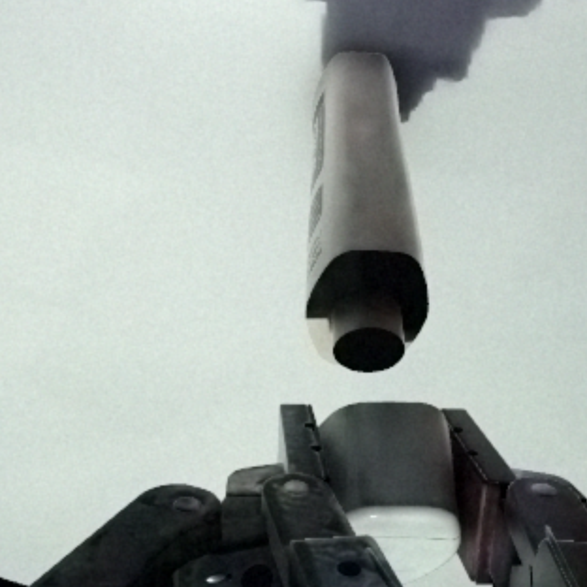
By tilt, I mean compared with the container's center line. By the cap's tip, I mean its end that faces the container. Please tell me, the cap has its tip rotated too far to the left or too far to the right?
Too far to the left.

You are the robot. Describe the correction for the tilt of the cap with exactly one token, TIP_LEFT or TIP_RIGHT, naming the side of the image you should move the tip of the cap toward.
TIP_RIGHT

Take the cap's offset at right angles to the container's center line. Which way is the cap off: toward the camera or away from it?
Toward the camera, 2.6 mm.

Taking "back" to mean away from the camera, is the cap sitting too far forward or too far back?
too far forward

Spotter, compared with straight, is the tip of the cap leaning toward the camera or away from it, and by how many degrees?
Toward the camera, 6°

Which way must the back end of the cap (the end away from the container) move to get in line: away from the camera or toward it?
Toward it
